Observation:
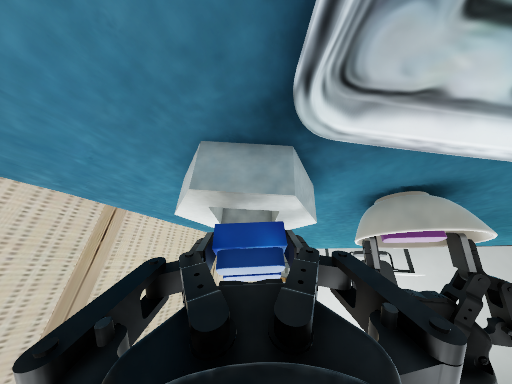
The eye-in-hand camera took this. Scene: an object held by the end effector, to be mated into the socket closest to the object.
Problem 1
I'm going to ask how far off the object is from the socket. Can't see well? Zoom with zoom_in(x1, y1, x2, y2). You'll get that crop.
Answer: zoom_in(150, 150, 300, 300)
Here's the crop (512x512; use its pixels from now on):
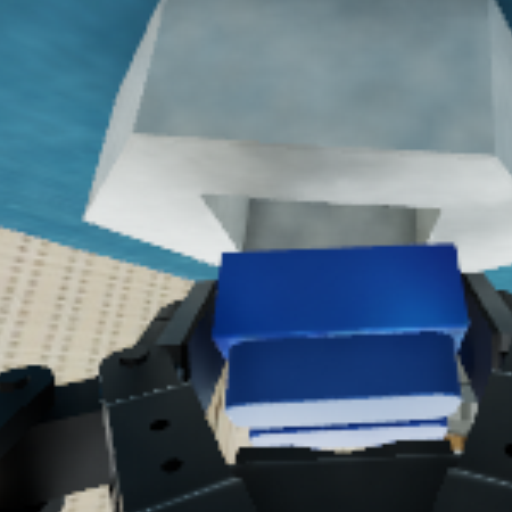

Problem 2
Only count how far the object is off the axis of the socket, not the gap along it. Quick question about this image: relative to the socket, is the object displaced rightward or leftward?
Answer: It's displaced rightward.

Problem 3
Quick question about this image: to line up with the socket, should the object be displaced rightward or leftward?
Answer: It should be displaced leftward.

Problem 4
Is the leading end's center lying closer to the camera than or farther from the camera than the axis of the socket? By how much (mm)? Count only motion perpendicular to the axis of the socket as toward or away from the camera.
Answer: Hard to tell from this view: probably between 2.0 mm closer and 15.0 mm farther. A closer look or another angle would help.

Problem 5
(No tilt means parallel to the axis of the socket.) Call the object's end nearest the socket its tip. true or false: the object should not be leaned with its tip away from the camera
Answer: true

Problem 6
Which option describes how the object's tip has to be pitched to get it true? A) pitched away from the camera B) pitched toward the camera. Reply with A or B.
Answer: B
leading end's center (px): (342, 292)
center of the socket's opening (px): (325, 235)
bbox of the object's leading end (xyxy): [220, 240, 456, 332]
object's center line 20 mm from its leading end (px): (343, 361)
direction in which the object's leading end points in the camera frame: [-0.05, -0.80, 0.60]
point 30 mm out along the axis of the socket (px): (316, 337)
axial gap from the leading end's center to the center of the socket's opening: 16.9 mm
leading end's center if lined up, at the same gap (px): (320, 291)
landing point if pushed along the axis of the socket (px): (345, 237)
